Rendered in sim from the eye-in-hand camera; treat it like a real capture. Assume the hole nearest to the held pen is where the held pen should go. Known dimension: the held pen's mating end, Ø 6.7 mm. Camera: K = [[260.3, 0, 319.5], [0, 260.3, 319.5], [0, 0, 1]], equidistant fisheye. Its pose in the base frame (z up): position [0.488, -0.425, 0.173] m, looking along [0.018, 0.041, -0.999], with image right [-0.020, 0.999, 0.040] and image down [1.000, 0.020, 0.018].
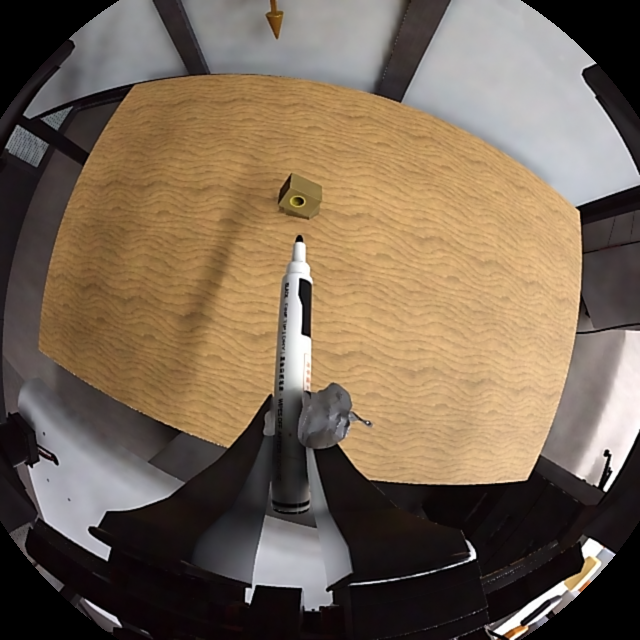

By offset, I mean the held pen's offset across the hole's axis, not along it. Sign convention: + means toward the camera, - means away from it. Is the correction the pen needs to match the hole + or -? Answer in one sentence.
The correction is +.
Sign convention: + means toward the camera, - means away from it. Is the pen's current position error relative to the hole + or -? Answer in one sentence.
The error is -.
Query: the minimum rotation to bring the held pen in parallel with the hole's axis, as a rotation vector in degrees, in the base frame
[0, 0, 0]
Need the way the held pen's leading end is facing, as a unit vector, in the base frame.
[-0.92, 0.01, -0.39]
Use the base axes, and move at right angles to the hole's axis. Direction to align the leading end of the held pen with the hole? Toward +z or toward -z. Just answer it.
+z
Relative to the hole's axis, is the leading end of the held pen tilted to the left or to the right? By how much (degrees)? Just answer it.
0°
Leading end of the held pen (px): x=299, y=235
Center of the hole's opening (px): x=297, y=201
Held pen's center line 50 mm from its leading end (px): x=294, y=323
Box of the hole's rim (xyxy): [291, 196, 304, 206]
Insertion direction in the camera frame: [0.00, -0.93, 0.38]
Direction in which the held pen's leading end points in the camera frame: [0.01, -0.93, 0.37]
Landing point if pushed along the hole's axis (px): x=301, y=206
